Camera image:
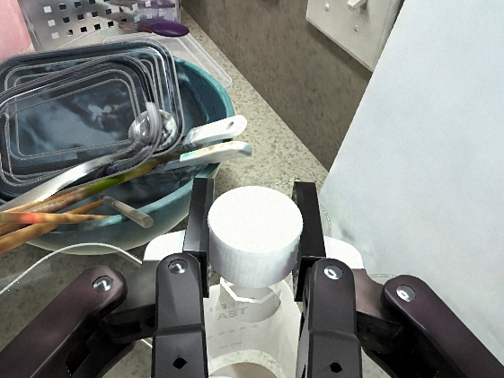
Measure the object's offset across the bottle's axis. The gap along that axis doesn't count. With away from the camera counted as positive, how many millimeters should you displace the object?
5 mm
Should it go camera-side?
No.
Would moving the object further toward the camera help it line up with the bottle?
No
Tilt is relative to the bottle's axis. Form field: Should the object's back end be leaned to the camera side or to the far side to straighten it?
The back end should be leaned 5.0° to the camera side.
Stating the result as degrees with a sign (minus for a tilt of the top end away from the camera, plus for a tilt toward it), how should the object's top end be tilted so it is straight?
+5.0°
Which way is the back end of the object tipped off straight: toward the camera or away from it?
The back end is tipped away from the camera.
